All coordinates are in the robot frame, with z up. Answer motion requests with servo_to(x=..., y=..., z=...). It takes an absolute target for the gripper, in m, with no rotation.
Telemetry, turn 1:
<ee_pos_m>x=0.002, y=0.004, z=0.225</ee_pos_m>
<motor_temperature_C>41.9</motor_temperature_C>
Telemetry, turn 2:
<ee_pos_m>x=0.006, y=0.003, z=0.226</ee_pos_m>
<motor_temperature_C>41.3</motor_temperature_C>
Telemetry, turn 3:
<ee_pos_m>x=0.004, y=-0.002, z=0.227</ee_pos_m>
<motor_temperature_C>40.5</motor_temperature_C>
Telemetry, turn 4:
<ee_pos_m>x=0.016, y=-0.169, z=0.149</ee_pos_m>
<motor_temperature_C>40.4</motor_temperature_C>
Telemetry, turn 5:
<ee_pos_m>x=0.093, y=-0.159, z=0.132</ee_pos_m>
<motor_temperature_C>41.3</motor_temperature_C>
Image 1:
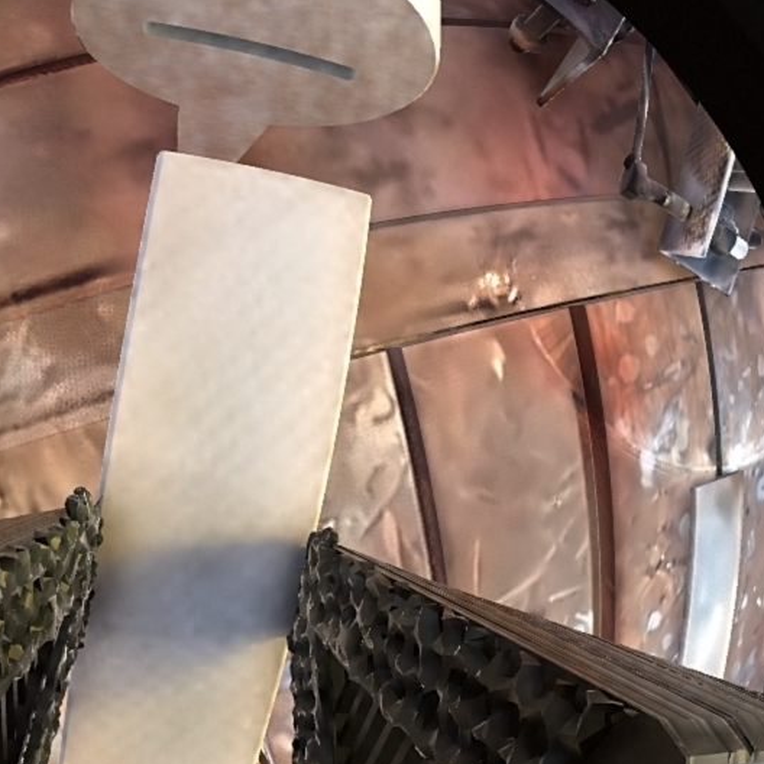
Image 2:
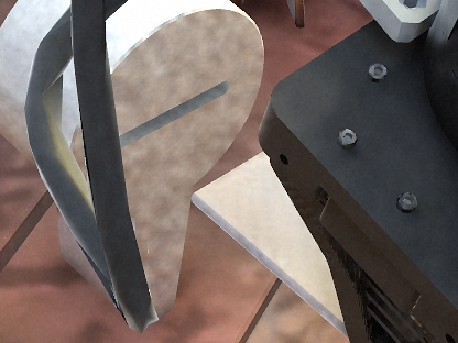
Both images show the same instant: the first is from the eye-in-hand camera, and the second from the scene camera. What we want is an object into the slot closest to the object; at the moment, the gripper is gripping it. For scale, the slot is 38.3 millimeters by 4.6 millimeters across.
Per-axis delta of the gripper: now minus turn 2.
x=0.087, y=-0.162, z=-0.094

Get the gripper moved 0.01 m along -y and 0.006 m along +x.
servo_to(x=0.099, y=-0.169, z=0.132)
